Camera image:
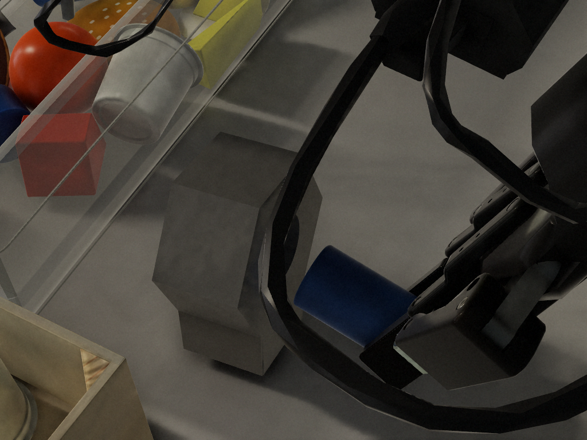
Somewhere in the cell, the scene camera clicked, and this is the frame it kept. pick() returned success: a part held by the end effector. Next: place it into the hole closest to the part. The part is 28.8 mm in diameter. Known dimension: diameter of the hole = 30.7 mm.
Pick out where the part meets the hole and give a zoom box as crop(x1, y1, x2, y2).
crop(230, 160, 430, 360)
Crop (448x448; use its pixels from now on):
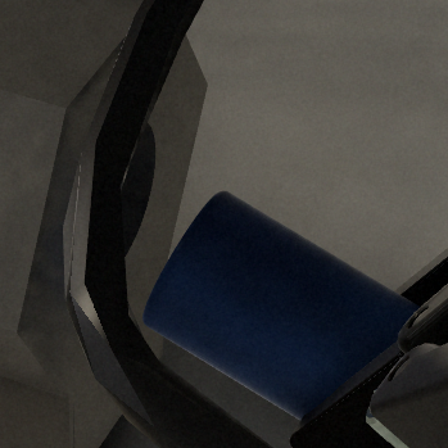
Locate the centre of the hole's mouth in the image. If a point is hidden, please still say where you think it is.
(120, 200)
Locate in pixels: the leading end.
(181, 255)
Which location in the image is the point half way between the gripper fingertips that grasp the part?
(371, 417)
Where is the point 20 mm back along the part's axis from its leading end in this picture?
(274, 311)
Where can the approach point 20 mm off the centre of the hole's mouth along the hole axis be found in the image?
(219, 230)
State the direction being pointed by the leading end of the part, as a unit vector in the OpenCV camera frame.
[-0.85, -0.51, 0.16]
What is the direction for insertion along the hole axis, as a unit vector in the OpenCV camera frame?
[-0.90, -0.26, 0.33]
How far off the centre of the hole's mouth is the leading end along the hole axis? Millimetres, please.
13.4 mm
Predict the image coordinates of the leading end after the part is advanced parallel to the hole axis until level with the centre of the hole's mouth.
(115, 234)
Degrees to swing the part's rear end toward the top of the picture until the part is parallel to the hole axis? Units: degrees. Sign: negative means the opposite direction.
14
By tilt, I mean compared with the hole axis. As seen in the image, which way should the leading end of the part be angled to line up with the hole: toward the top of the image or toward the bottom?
bottom
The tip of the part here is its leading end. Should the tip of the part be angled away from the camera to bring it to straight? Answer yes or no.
yes
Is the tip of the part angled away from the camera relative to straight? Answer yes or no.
no
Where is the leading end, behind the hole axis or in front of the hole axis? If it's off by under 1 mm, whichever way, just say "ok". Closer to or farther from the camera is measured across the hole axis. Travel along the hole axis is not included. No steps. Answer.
behind
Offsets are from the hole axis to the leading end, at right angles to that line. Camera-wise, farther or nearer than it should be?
Farther
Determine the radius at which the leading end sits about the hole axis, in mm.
6.9
